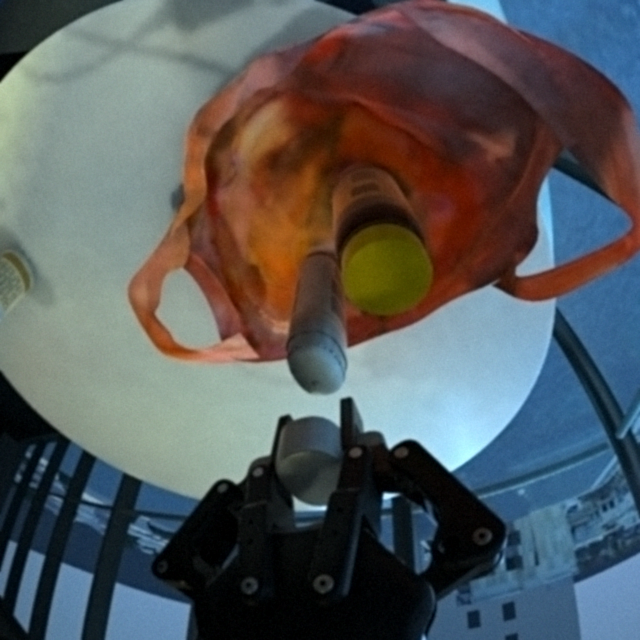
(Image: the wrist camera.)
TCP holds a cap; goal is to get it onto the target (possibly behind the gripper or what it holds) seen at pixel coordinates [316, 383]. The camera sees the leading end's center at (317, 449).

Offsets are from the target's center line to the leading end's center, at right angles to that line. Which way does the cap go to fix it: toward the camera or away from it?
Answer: Toward the camera, 8.3 mm.
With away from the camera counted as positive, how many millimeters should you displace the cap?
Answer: -8.3 mm
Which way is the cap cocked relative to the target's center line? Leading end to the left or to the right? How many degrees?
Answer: 0.0°
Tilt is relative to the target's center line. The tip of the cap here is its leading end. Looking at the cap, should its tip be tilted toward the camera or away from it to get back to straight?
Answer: toward
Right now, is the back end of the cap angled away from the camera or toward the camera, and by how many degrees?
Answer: Toward the camera, 16.7 degrees
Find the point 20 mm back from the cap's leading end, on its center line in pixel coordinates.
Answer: (316, 480)
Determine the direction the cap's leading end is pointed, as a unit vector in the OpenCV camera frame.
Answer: [0.02, -0.40, 0.92]
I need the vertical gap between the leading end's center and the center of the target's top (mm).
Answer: 34.9 mm
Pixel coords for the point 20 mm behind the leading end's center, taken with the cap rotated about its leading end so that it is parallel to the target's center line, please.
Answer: (316, 486)
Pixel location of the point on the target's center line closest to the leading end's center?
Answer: (313, 440)
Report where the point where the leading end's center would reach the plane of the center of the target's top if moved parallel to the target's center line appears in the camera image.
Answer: (320, 393)
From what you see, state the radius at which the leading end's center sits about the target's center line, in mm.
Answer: 8.7 mm
